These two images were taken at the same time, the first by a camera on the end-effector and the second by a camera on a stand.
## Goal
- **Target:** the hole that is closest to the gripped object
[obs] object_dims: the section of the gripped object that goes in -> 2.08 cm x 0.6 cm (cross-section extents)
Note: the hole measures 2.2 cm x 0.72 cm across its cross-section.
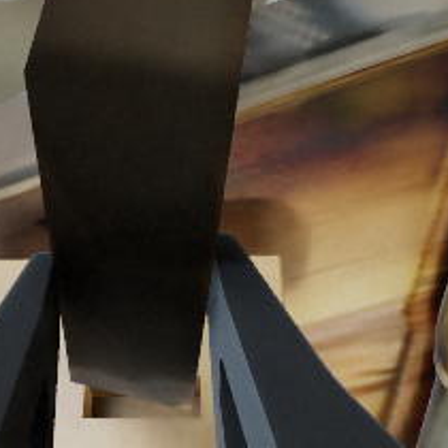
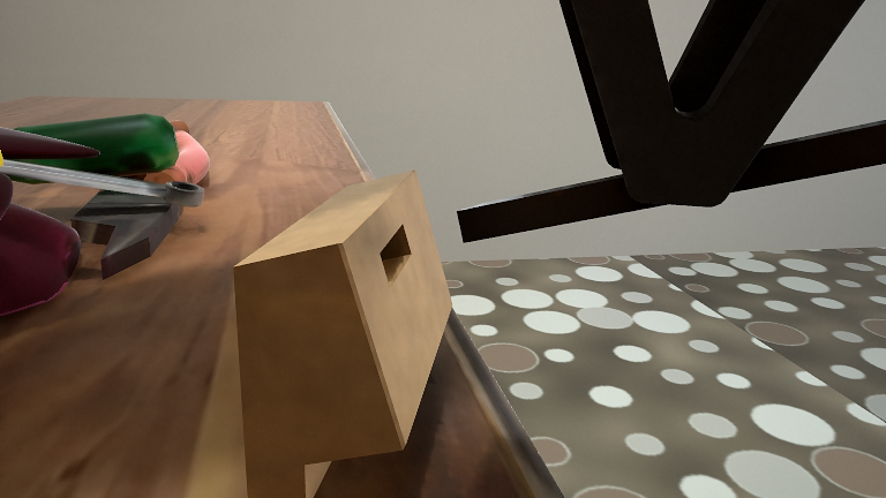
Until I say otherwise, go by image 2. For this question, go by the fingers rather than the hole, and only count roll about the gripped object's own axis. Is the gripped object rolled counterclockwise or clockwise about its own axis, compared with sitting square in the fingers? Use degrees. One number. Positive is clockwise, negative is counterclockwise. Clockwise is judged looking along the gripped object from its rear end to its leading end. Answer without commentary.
13

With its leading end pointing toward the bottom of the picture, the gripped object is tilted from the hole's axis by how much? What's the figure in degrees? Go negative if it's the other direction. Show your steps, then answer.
Leading end at [472, 221]
50 mm back along its center line: [745, 167]
If it were straight, that would be at [738, 162]
The difference has a component of 6.5 px toward the bottom of the picture
At about 5.6 px/mm, that's 6.5 / 5.6 = 1.2 mm
Its rear end leans asin(1.2 / 50) = 1° that way, so its leading end points toward the top of the picture
Answer: -1

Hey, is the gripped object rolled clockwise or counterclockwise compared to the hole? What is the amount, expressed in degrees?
Clockwise, 10°

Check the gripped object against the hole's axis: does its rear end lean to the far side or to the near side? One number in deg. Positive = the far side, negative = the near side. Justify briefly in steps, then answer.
Leading end at [472, 221]
50 mm back along its center line: [745, 167]
If it were straight, that would be at [738, 162]
The difference has a component of 7.0 px to the near side
At about 1.47 px/mm, that's 7.0 / 1.47 = 4.8 mm
Its rear end leans asin(4.8 / 50) = 6° that way, so its leading end points to the far side
Answer: -6

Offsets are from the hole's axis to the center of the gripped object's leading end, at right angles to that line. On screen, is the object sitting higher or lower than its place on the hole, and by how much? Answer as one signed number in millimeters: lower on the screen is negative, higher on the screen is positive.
+3.0 mm

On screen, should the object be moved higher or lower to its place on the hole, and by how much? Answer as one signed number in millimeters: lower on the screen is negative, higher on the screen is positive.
-3.0 mm
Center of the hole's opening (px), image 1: [141, 396]
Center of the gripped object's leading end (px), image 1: [134, 378]
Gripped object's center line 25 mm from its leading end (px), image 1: [135, 310]
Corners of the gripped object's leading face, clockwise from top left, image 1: [80, 346], [197, 373], [191, 411], [70, 383]
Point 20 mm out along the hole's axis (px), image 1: [131, 350]
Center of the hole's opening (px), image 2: [396, 253]
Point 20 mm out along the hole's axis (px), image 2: [492, 233]
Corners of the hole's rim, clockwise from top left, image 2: [402, 223], [411, 254], [390, 288], [379, 253]
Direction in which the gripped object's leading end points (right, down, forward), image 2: [-0.94, 0.18, 0.30]
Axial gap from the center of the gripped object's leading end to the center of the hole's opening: 16.9 mm
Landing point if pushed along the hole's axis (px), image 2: [392, 239]
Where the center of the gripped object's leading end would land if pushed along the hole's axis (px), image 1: [143, 415]
